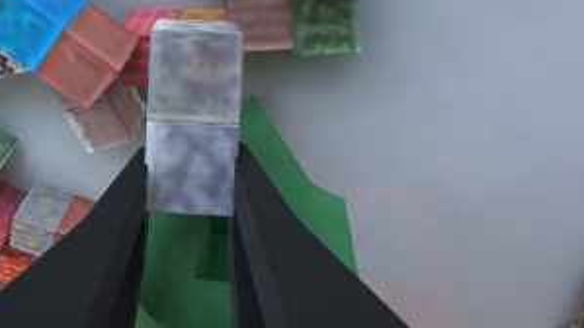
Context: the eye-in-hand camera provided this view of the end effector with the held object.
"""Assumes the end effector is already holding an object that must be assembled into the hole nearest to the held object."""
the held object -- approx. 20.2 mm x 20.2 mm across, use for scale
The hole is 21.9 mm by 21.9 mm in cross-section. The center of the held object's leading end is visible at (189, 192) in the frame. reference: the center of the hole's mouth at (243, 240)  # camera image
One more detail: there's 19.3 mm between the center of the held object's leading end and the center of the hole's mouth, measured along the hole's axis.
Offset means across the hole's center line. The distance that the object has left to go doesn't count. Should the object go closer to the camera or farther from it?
Farther
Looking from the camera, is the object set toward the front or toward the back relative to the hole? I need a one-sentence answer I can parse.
It is set toward the front.
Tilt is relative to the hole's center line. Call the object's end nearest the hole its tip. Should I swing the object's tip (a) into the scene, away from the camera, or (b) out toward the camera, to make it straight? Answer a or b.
a
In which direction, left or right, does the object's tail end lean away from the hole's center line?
right
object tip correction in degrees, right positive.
9
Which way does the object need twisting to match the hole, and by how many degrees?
Clockwise, 10°
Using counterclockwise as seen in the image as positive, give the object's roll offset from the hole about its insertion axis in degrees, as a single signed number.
10
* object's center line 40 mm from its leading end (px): (196, 25)
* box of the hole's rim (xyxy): [194, 202, 288, 288]
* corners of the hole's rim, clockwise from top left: (206, 202), (285, 207), (288, 288), (194, 278)
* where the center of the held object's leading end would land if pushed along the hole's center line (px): (197, 249)
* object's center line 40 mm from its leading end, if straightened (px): (168, 46)
